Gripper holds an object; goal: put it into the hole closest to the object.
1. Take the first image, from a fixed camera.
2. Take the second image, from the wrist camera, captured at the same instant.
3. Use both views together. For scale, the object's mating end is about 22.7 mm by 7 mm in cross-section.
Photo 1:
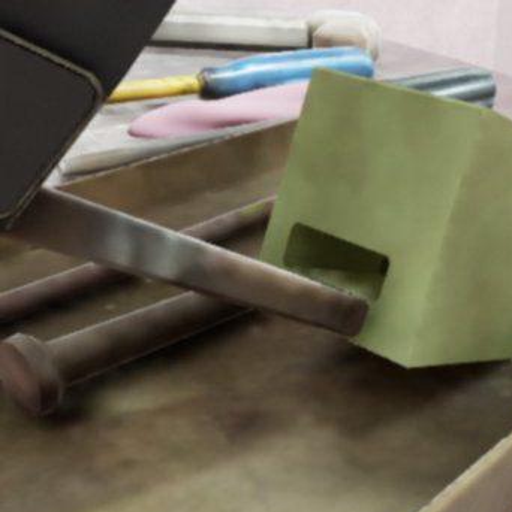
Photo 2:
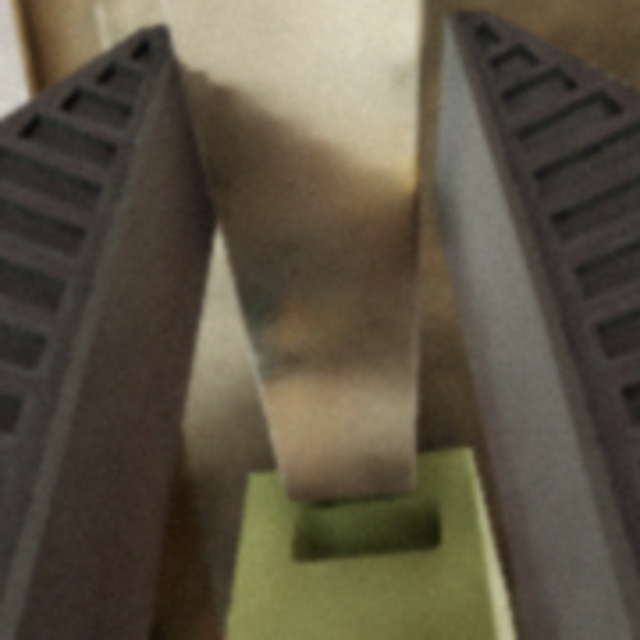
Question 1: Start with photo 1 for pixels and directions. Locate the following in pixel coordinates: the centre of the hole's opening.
[333, 260]

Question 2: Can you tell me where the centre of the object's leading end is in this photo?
[325, 305]

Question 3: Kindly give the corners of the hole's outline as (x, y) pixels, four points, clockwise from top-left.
[293, 220], [391, 257], [377, 304], [281, 263]

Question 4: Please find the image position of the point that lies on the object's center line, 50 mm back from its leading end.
[62, 220]

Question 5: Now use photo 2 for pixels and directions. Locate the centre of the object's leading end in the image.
[349, 479]

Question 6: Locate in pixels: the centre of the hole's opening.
[365, 529]

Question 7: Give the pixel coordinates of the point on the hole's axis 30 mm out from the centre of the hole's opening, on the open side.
[318, 403]

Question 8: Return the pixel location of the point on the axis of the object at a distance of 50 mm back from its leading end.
[330, 290]

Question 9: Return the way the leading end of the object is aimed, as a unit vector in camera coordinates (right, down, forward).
[0.09, 0.79, 0.61]

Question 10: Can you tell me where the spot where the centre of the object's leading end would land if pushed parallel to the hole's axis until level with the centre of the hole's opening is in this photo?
[351, 485]

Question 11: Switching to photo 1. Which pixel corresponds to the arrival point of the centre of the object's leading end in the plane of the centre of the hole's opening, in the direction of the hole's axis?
[331, 305]

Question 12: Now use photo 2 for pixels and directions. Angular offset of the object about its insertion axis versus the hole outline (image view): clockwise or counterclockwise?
counterclockwise

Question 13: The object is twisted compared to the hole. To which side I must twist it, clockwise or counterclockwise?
Clockwise

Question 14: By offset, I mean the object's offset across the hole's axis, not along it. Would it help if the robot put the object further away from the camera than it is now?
No

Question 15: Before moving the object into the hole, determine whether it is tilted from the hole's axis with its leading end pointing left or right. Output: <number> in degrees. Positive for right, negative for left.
-7.1

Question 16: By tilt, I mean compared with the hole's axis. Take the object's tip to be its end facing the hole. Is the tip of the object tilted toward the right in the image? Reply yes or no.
no

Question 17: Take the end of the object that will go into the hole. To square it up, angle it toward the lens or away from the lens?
Toward the lens

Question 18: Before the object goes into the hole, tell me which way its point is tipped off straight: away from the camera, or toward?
Away

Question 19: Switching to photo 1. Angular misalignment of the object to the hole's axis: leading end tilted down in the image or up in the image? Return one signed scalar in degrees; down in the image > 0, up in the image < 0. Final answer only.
11.6

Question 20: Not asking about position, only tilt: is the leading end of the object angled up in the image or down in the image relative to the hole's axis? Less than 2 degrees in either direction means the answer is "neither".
Down
